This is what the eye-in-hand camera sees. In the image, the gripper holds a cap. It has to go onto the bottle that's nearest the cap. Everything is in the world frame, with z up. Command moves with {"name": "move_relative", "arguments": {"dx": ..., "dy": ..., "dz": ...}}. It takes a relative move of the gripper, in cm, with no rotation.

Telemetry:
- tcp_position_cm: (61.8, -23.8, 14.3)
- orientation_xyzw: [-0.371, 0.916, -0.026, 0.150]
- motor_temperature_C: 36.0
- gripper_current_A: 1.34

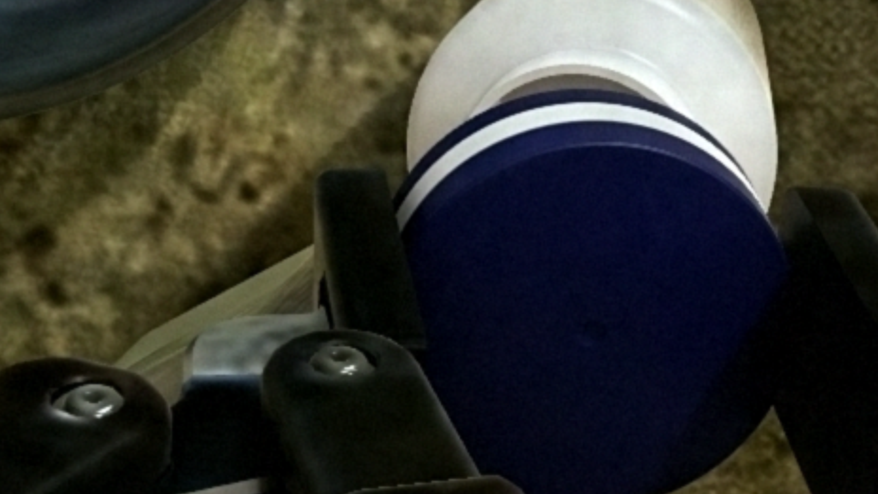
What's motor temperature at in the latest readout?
36.0 C

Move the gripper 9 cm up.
{"name": "move_relative", "arguments": {"dx": 0.0, "dy": 0.0, "dz": 9.0}}
